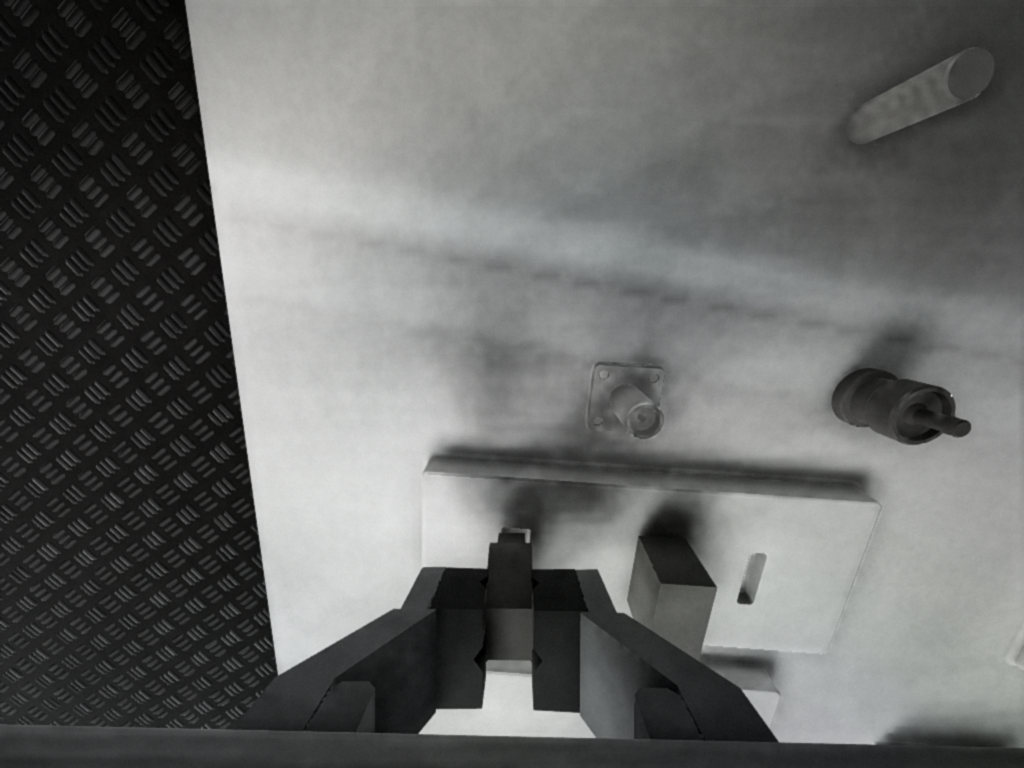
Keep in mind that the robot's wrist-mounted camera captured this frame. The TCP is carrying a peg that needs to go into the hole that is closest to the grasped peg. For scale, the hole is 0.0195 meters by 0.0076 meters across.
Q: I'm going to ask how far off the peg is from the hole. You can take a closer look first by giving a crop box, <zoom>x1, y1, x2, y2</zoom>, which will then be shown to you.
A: <zoom>400, 470, 640, 710</zoom>
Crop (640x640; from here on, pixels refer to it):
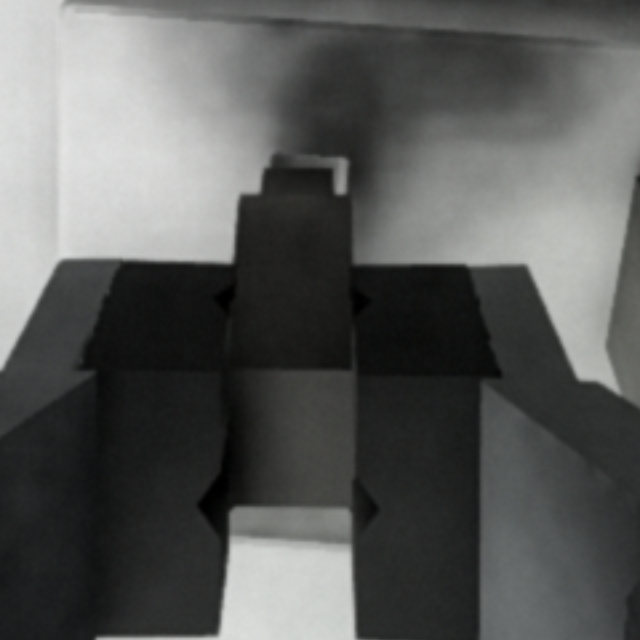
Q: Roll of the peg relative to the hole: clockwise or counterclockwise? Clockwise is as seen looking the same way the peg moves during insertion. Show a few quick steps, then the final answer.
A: Across its leading end, its midline runs from (263, 262) to (333, 263)
Matched to the hole, that would run from (263, 259) to (333, 265)
So it's rolled about 4° counterclockwise
Answer: Counterclockwise
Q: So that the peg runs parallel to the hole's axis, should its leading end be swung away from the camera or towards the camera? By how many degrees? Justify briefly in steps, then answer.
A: If it were straight, the peg would be seen about 42° from end-on
It's seen about 26° from end-on
Its rear end leans 42 - 26 = 16° towards the camera, so its leading end points away from the camera
Answer: Towards, 16°
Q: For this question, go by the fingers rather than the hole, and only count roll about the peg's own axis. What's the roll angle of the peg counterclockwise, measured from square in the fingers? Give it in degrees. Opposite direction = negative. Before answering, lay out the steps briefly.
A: Across its leading end, its midline runs from (263, 262) to (333, 263)
Square in the fingers, that would run from (263, 262) to (333, 263)
So it's rolled about 0°
Answer: 0
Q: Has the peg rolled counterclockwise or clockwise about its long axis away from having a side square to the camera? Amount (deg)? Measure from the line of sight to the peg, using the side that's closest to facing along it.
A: Counterclockwise, 3°
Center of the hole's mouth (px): (303, 239)
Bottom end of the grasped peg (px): (298, 262)
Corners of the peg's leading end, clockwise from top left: (263, 167), (333, 167), (333, 358), (264, 357)
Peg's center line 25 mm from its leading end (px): (289, 433)
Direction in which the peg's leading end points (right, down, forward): [0.02, 0.02, 1.00]
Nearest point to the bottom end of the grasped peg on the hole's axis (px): (302, 265)
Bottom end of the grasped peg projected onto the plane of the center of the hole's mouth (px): (299, 237)
